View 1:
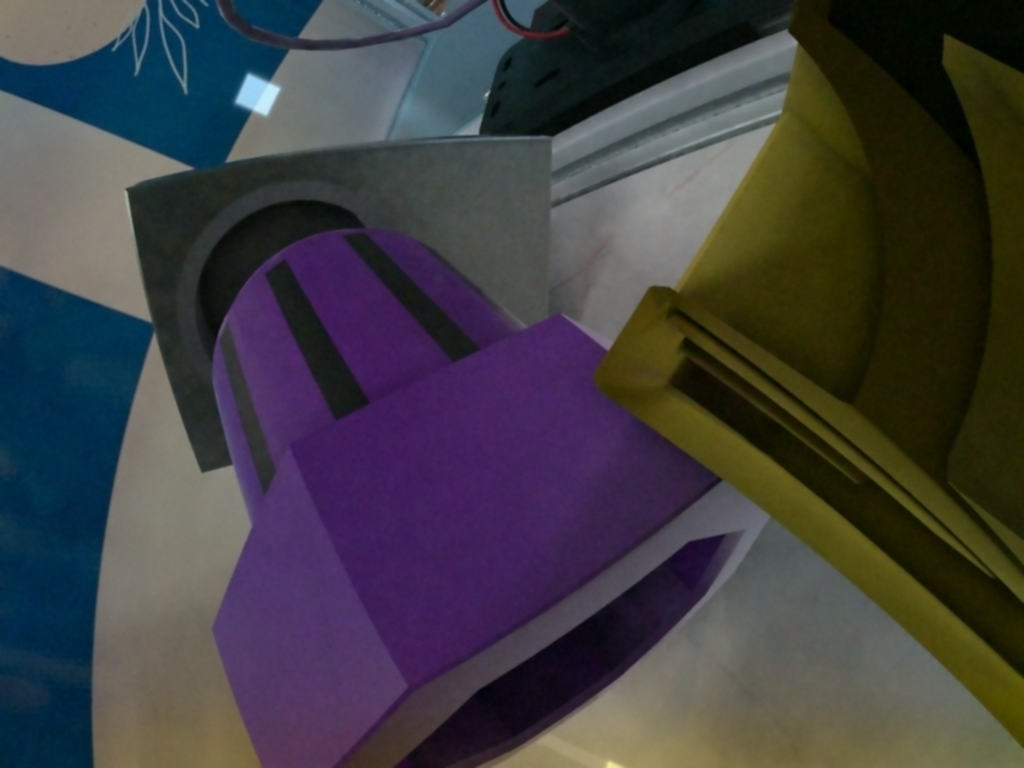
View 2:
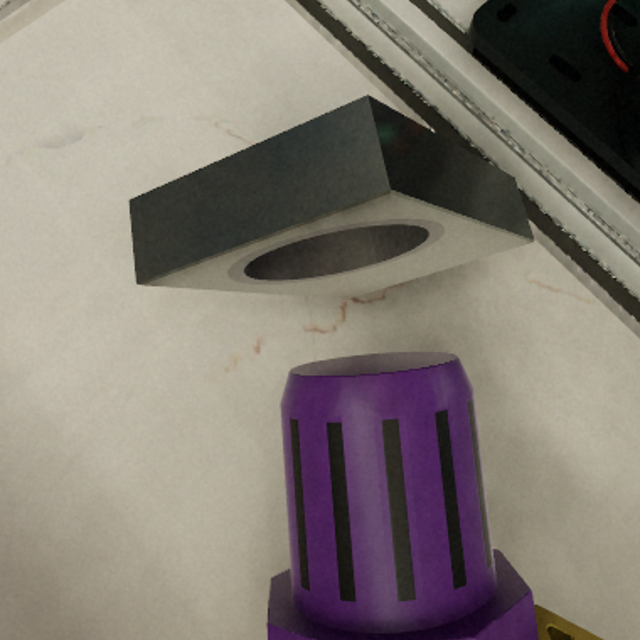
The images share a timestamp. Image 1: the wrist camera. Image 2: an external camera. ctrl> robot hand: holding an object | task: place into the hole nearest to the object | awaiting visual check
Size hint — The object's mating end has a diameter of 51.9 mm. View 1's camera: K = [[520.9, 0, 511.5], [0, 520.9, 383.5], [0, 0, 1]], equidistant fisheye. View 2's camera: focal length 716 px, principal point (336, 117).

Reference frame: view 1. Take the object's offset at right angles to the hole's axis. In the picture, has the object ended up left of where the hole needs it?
No
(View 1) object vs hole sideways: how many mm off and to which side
4.4 mm, right
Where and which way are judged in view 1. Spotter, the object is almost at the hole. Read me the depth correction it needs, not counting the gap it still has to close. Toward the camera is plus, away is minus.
-0.9 mm
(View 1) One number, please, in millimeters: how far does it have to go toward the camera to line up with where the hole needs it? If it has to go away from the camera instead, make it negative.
-0.9 mm
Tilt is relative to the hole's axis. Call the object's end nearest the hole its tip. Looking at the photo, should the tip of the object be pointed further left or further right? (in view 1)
It should be pointed further right.
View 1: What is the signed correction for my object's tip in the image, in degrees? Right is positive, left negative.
3°
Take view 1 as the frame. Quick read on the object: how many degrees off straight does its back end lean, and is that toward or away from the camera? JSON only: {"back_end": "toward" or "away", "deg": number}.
{"back_end": "away", "deg": 12}
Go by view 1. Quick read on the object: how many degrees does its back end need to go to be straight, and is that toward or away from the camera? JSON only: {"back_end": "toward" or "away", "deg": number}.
{"back_end": "toward", "deg": 12}
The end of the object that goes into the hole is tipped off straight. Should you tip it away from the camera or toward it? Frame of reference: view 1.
away
